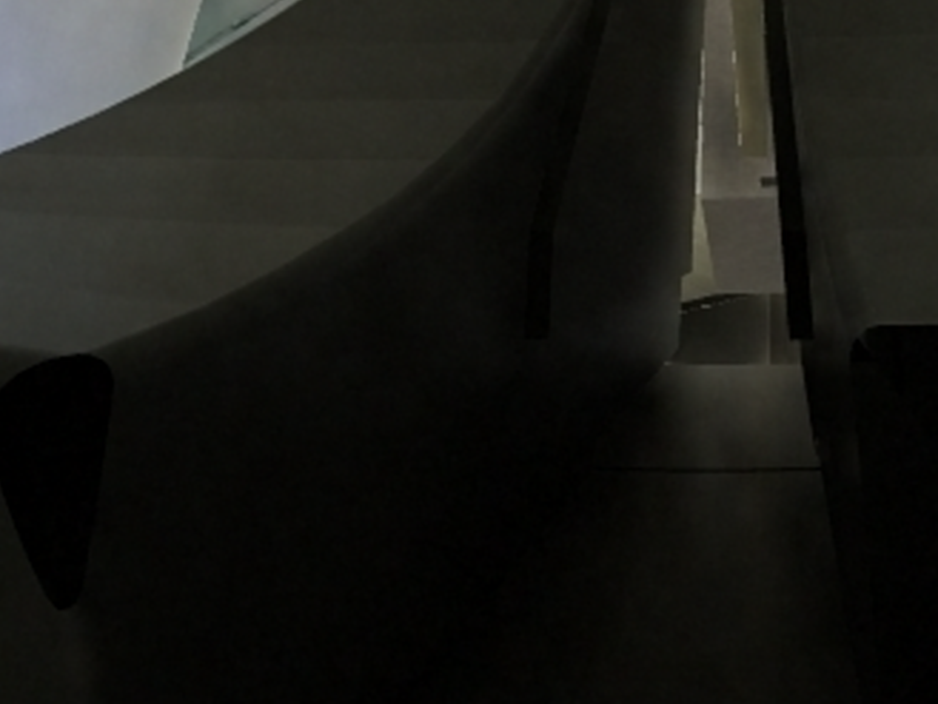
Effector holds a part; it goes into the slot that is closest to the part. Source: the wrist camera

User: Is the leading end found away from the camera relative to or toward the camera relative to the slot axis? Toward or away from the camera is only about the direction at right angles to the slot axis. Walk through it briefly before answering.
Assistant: Leading end at [754, 154], slot at [774, 181]
Gap along the axis ≈ 7.1 mm
Pushed straight in, it lands at [755, 172]
Its miss has a component of 10.2 px away from the camera
Scale that way ≈ 4.72 px/mm
Offset = 10.2 / 4.72 = 2.2 mm
=> away
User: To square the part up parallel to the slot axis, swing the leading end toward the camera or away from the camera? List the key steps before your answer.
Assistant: If it were straight, the part would be seen about 29° from end-on
It's seen about 33° from end-on
Its tail end leans 33 - 29 = 4° away from the camera, so its leading end points toward the camera
=> away
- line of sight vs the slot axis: 27°
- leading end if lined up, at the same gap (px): [774, 164]
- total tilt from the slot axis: 5°
